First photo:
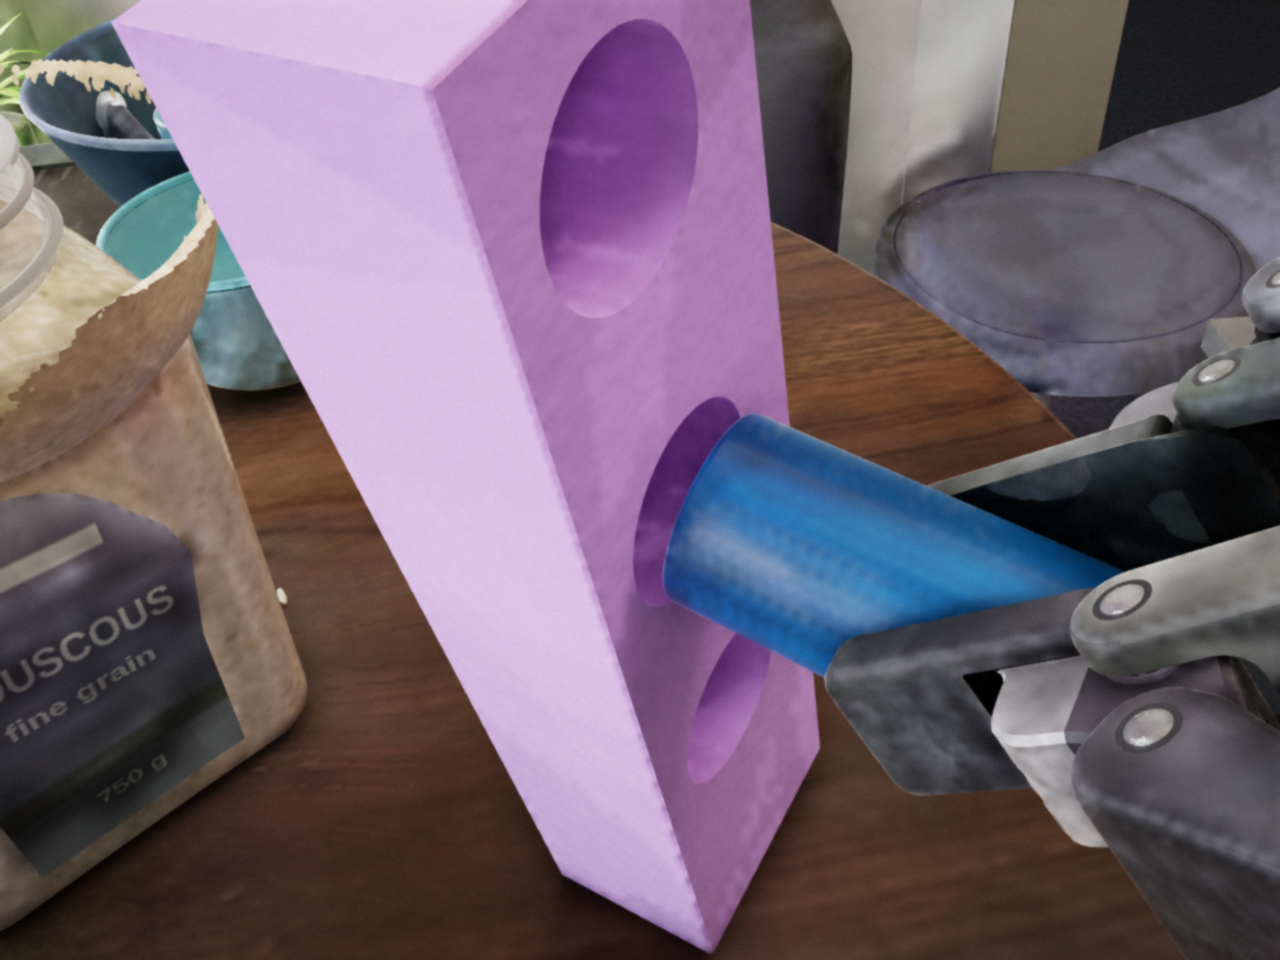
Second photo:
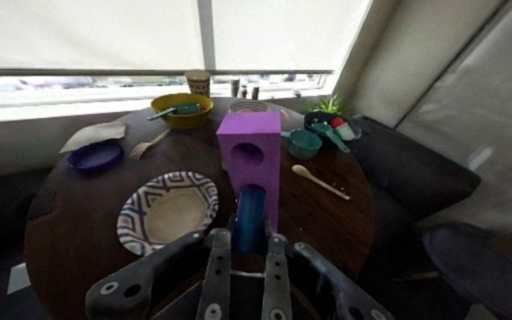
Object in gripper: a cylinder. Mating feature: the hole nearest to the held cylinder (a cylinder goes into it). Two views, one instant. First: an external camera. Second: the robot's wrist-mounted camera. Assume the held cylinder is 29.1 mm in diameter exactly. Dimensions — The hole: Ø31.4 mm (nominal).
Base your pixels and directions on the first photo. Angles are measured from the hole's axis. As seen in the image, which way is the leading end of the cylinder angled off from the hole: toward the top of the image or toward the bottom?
top

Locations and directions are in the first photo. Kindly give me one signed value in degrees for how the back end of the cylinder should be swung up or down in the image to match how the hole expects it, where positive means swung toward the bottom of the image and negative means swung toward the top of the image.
-5°

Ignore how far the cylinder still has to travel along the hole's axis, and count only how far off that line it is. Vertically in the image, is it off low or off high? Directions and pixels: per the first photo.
High

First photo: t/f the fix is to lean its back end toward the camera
true

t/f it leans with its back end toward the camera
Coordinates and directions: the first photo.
false

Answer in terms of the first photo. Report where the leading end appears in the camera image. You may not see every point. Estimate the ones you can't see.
[711, 505]

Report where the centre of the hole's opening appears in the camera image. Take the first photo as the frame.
[691, 502]

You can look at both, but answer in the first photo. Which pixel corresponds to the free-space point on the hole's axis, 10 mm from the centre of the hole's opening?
[754, 525]

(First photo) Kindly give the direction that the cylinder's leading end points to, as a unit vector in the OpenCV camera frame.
[-0.86, -0.40, 0.32]

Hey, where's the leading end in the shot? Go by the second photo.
[252, 194]

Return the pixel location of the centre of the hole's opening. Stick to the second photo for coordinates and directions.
[252, 192]

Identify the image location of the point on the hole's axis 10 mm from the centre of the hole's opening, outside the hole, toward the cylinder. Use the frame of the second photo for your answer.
[251, 199]

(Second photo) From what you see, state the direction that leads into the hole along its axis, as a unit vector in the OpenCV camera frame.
[0.10, -0.68, 0.73]

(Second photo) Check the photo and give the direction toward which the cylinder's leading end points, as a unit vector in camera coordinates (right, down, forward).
[0.10, -0.78, 0.62]

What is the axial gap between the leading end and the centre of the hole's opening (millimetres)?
3.0 mm

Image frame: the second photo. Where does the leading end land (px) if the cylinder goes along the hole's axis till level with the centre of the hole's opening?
[253, 191]

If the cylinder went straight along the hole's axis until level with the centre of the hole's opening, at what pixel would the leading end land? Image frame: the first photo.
[693, 498]
